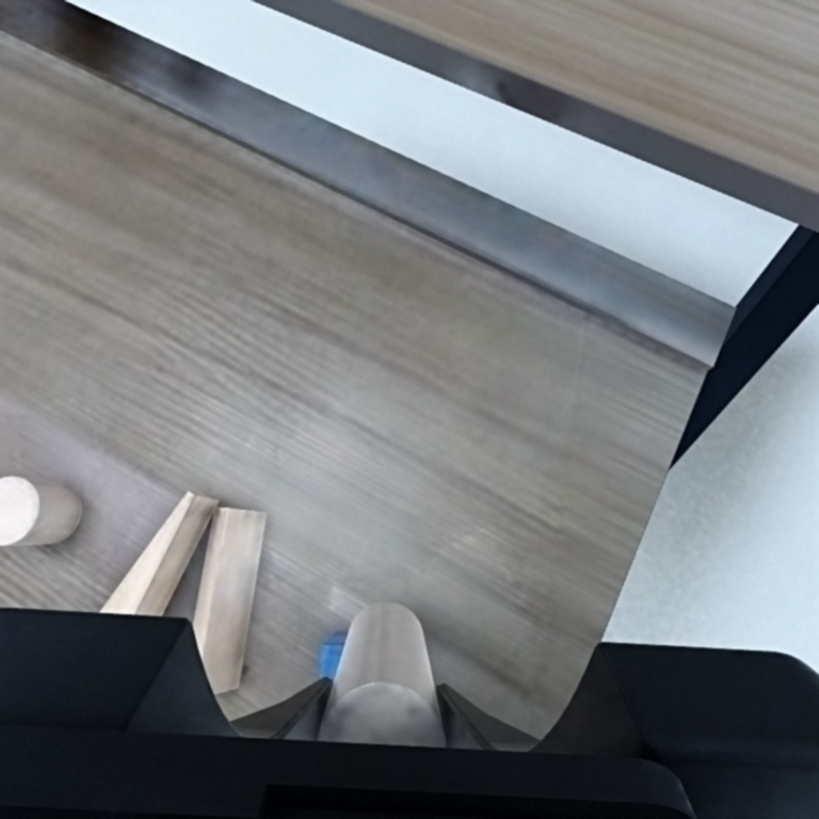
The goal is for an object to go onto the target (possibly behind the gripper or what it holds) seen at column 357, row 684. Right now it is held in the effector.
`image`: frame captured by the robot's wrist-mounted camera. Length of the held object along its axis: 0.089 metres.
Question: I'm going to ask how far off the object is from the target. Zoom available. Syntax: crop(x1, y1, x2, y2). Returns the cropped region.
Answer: crop(200, 460, 510, 770)
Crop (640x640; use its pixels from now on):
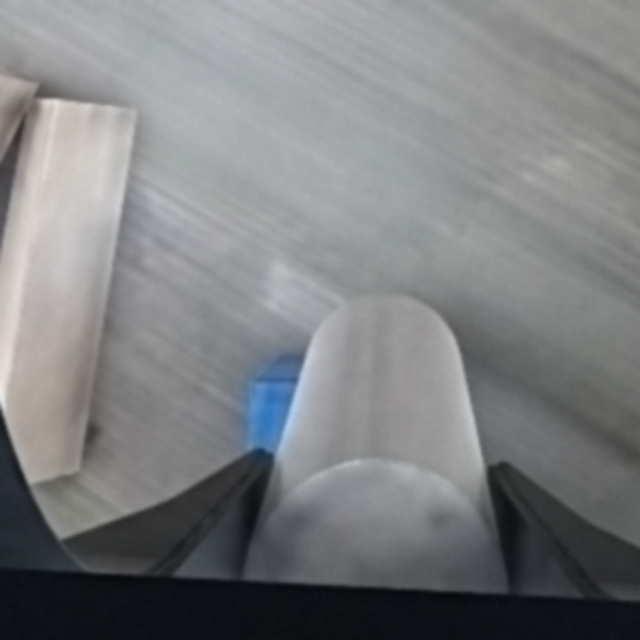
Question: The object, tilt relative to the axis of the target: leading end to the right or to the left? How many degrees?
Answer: left, 4°
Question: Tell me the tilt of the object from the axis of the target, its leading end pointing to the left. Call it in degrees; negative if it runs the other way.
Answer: 4
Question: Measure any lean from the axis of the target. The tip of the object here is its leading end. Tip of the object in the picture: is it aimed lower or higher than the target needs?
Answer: higher
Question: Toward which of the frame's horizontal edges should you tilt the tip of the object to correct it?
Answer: Toward the bottom edge
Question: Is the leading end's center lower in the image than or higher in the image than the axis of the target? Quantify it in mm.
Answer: higher, 16.5 mm
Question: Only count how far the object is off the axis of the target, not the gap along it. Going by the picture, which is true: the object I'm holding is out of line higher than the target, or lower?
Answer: higher
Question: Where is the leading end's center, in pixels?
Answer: (383,373)
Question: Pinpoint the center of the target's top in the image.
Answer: (324,463)
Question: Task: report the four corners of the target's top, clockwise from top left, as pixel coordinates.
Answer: (248,380), (403,380), (403,549), (243,548)
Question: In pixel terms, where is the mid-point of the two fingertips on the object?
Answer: (371,483)
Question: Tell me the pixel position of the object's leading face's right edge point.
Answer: (462,372)
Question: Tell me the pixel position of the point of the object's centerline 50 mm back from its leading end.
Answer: (379,471)
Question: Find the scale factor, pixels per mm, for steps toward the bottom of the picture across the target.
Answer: 5.8
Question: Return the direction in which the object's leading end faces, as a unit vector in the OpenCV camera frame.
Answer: [-0.03, 0.14, 0.99]
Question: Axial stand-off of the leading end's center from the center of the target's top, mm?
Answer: 4.7 mm
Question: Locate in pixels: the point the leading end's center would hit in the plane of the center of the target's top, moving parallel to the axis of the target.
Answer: (385,368)
